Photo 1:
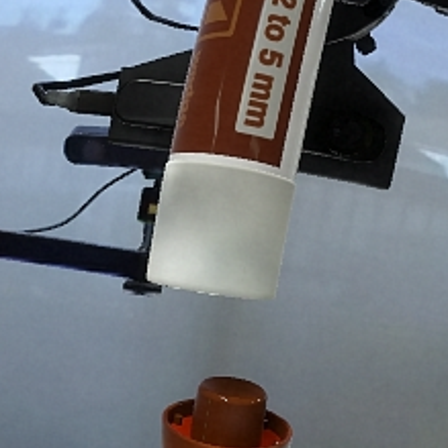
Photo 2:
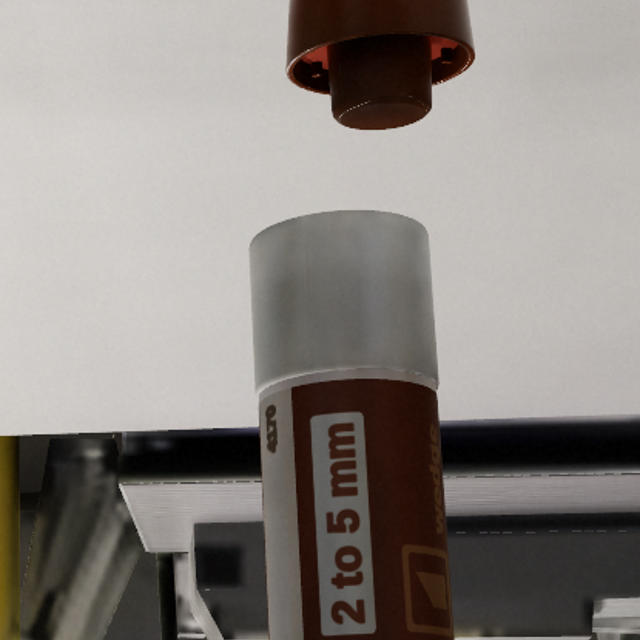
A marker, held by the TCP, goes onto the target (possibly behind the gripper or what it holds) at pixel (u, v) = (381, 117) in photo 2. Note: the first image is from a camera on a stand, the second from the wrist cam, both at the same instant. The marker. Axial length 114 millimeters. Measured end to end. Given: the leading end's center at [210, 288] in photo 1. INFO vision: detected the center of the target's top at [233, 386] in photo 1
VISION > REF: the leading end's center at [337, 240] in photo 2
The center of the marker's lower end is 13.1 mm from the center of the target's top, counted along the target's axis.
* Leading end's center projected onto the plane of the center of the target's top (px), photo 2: [332, 115]
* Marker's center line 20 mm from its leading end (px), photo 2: [348, 433]
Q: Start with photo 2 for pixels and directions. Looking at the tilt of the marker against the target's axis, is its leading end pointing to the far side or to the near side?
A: Far side
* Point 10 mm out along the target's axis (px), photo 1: [244, 317]
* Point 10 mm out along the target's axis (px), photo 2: [386, 212]
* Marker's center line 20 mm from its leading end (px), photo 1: [237, 145]
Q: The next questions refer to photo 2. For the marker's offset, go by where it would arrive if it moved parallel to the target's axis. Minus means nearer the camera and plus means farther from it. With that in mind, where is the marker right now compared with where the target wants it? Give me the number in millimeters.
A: -1.8 mm
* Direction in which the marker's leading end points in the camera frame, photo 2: [-0.01, -0.97, 0.24]
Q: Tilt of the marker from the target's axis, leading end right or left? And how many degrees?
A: 1° left
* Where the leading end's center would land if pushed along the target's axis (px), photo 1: [197, 379]
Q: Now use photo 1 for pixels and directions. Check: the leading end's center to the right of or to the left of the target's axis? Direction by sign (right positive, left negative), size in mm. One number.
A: -5.1
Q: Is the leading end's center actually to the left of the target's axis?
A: Yes
